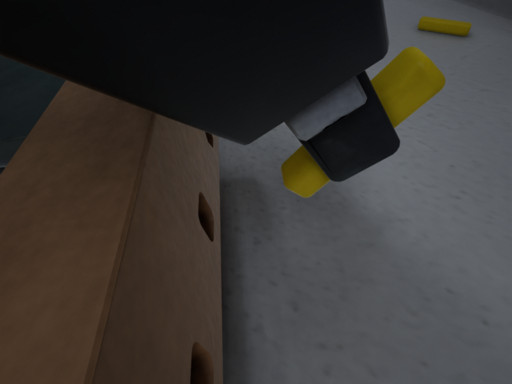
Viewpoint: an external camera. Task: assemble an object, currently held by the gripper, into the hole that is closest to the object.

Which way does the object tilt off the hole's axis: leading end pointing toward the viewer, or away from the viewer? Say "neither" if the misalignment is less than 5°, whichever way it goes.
Away
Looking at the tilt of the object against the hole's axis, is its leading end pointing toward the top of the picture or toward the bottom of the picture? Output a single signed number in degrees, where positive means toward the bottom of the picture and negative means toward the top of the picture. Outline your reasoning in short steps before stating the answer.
Leading end at [291, 184]
50 mm back along its center line: [421, 69]
If it were straight, that would be at [442, 146]
The difference has a component of 69.6 px toward the top of the picture
At about 3.41 px/mm, that's 69.6 / 3.41 = 20.4 mm
Its back end leans asin(20.4 / 50) = 24° that way, so its leading end points toward the bottom of the picture
Answer: 24
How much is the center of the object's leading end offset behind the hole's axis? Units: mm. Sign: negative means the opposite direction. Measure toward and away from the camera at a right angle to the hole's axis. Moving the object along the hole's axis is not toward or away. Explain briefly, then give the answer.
Leading end at [291, 184], hole at [206, 216]
Gap along the axis ≈ 30.6 mm
Pushed straight in, it lands at [206, 205]
Its miss has a component of 2.8 px away from the viewer
Scale that way ≈ 0.8 px/mm
Offset = 2.8 / 0.8 = 3.5 mm
Answer: 3.5
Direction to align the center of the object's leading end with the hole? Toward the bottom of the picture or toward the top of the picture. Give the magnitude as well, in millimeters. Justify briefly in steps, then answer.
Leading end at [291, 184], hole at [206, 216]
Gap along the axis ≈ 30.6 mm
Pushed straight in, it lands at [206, 205]
Its miss has a component of 11.0 px toward the top of the picture
Scale that way ≈ 2.89 px/mm
Offset = 11.0 / 2.89 = 3.8 mm
Answer: 3.8 mm down
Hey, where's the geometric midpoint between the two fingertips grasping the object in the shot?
[355, 146]
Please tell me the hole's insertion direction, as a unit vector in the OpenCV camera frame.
[-0.96, 0.24, 0.12]
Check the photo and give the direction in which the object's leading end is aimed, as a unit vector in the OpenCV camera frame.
[-0.63, 0.59, 0.51]
